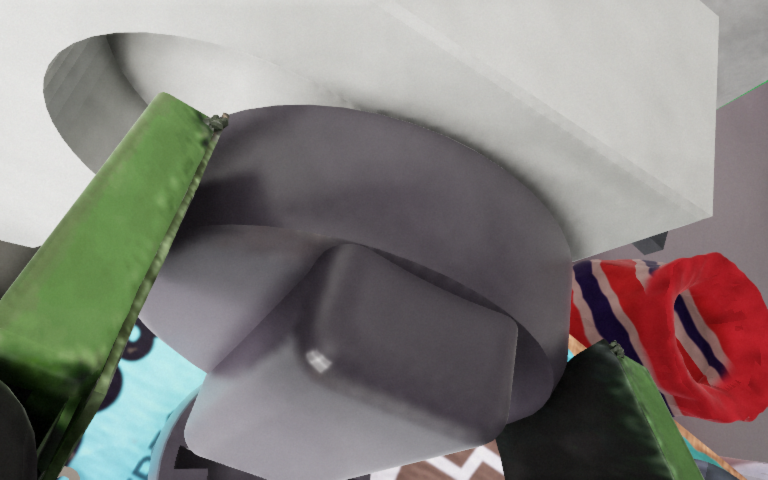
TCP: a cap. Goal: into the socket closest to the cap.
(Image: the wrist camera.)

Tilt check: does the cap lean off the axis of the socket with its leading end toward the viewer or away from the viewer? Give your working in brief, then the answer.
If it were straight, the cap would be seen about 66° from end-on
It's seen about 59° from end-on
Its rear end leans 66 - 59 = 7° toward the viewer, so its leading end points away from the viewer
Answer: Away
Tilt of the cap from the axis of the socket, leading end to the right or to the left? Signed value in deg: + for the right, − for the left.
0
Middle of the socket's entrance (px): (250, 188)
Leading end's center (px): (361, 256)
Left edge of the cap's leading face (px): (162, 184)
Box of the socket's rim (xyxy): [42, 32, 449, 281]
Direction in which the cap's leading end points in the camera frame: [0.22, -0.81, 0.55]
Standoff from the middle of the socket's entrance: 5.5 mm
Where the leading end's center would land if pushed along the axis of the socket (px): (370, 225)
